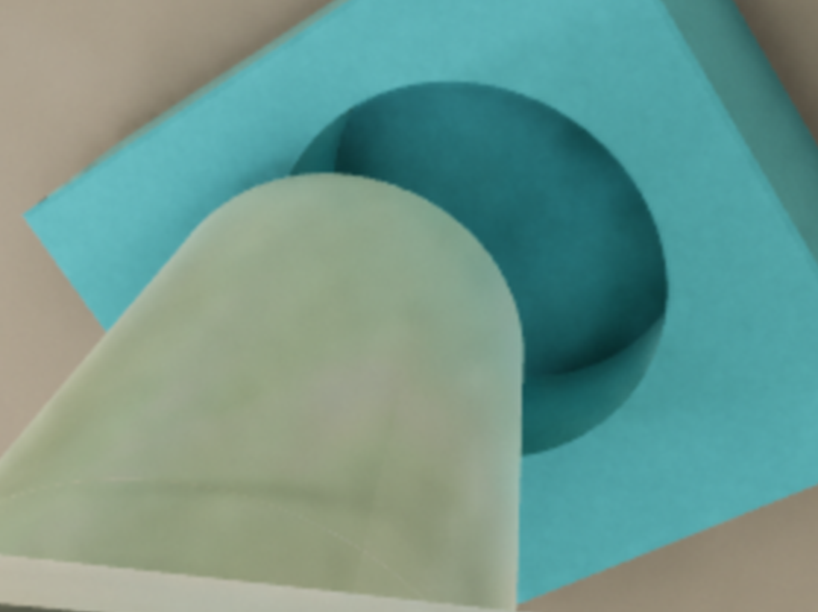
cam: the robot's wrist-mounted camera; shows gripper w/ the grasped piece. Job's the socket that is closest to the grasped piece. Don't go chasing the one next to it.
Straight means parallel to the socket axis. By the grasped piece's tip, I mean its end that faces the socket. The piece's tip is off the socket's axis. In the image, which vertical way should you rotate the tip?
Down
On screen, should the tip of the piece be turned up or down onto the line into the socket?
down
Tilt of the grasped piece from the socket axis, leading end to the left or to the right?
Left
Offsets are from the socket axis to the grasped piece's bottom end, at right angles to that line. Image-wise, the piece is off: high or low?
Low
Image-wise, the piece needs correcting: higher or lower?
Higher
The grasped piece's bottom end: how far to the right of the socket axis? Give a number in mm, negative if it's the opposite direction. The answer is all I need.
-18.9
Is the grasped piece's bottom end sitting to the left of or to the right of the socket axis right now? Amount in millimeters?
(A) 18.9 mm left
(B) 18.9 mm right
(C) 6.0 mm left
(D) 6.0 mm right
A
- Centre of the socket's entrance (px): (462, 280)
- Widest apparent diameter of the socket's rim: 408 px
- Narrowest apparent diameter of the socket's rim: 362 px
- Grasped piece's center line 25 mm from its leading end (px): (314, 409)
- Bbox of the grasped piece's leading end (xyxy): [166, 171, 521, 491]
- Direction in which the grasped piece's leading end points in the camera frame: [0.17, -0.50, 0.85]
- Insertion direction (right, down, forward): [0.31, -0.46, 0.84]
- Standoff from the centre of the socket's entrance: 11.6 mm
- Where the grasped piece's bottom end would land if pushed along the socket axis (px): (361, 313)
